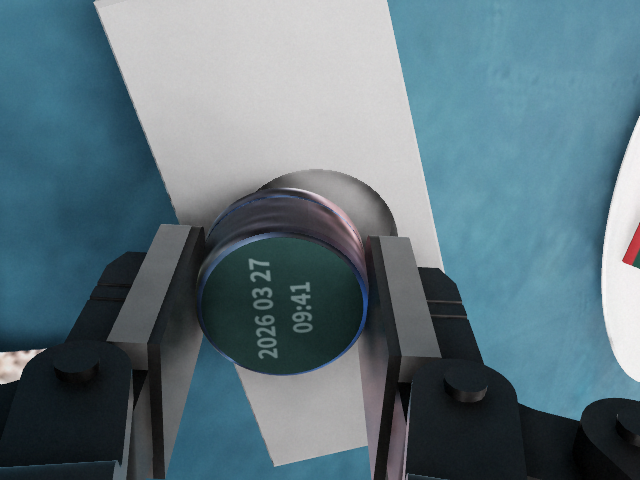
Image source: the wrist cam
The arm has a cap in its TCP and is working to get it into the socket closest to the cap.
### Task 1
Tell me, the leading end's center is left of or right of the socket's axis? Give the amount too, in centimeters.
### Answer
0.56 cm left

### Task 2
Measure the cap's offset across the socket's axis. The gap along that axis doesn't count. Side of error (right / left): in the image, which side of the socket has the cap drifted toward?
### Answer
Left

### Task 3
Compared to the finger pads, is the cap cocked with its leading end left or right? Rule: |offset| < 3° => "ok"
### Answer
ok

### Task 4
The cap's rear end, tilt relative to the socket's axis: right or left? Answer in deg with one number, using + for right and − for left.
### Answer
-1

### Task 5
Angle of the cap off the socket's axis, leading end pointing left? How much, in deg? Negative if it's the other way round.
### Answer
-1

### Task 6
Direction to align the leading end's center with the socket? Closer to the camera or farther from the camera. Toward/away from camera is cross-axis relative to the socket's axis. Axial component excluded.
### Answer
Closer

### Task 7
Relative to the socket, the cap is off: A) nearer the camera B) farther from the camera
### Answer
B
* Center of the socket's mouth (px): [314, 247]
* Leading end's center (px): [283, 260]
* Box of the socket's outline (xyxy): [230, 169, 398, 317]
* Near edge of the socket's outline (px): [312, 169]
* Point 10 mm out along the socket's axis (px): [317, 275]
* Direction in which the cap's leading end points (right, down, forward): [-0.03, -0.47, 0.88]
